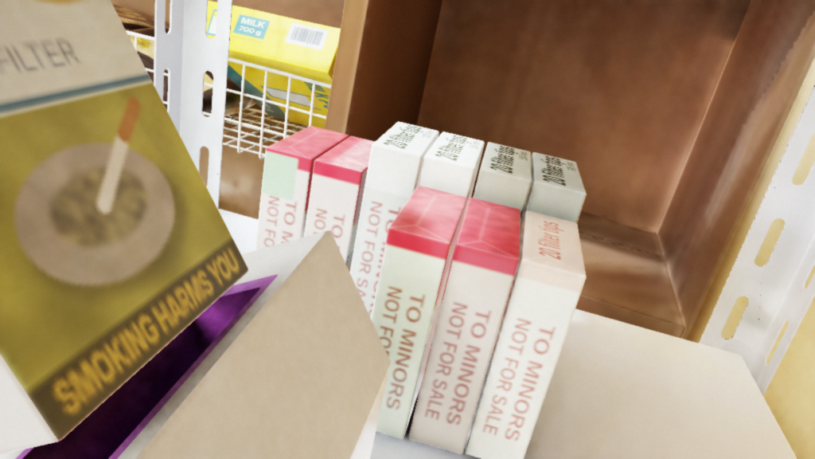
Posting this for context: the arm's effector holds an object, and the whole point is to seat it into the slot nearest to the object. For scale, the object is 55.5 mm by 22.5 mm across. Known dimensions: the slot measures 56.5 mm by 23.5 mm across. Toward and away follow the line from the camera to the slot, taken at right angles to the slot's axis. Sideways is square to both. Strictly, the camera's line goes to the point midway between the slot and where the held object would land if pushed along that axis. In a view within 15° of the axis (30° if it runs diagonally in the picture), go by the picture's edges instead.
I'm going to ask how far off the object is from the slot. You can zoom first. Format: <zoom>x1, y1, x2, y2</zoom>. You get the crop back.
<zoom>0, 19, 440, 459</zoom>
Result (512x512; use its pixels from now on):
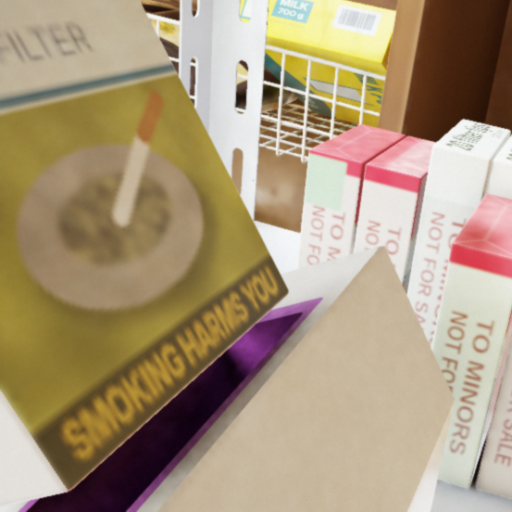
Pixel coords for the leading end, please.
[154, 385]
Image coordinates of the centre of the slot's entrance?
[173, 409]
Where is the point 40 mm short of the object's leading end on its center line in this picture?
[15, 153]
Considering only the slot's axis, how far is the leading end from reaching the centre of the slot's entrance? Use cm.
0.7 cm
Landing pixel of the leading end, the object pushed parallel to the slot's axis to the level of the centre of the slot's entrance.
[175, 419]
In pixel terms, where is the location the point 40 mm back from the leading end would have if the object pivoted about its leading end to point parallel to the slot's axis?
[9, 154]
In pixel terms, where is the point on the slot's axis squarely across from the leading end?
[152, 375]
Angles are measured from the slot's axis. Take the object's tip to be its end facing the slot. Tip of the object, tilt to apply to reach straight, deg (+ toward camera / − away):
-3.7°
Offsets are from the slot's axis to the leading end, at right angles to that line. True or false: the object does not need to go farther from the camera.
False
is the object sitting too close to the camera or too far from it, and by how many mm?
too close to the camera, 5 mm
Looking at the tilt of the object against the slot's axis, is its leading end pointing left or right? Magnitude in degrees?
Left, 1.0°
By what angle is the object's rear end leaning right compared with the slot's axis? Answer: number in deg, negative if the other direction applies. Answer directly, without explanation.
1.0
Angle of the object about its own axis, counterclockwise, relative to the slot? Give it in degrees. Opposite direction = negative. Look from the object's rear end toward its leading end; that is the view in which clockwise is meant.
1.3
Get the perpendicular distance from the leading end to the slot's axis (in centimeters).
0.5 cm
